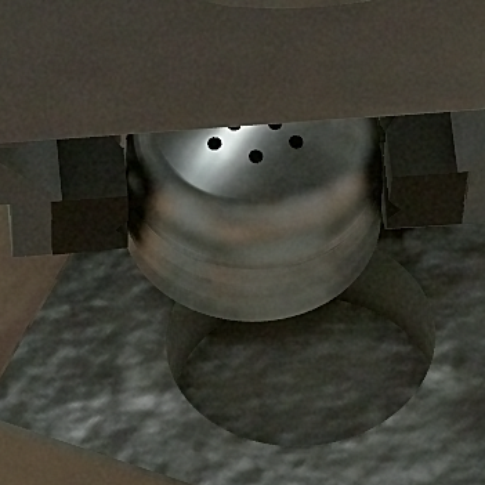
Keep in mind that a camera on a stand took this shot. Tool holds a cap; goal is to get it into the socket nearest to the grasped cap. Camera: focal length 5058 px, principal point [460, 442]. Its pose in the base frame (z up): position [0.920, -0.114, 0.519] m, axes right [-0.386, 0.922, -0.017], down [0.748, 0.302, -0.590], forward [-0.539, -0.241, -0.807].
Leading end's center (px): [251, 214]
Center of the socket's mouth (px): [300, 337]
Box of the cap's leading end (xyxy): [121, 110, 380, 320]
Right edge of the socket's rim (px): [435, 327]
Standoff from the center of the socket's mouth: 2.2 mm
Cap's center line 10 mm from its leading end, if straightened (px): [247, 163]
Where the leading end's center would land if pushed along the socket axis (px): [252, 225]
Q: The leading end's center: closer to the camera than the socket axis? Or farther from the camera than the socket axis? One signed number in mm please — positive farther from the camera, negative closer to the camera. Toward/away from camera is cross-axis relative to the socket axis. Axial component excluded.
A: +18.4
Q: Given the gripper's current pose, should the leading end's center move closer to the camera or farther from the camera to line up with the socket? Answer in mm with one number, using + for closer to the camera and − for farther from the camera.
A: +18.4
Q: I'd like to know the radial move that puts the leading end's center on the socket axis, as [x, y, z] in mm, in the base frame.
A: [14.0, 12.9, 0.0]
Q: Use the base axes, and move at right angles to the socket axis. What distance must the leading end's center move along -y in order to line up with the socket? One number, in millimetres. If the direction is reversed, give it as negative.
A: -12.9
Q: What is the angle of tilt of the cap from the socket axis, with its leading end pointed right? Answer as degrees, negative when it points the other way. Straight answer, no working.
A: -3.6
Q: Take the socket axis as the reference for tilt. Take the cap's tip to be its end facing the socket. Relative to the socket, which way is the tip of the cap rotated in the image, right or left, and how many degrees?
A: Left, 3.6 degrees
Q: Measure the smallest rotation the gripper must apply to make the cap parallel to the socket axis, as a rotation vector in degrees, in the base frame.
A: [5, -1, 0]
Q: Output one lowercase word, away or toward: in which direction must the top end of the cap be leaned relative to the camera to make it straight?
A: away
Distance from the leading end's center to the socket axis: 19.0 mm
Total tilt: 5.0°
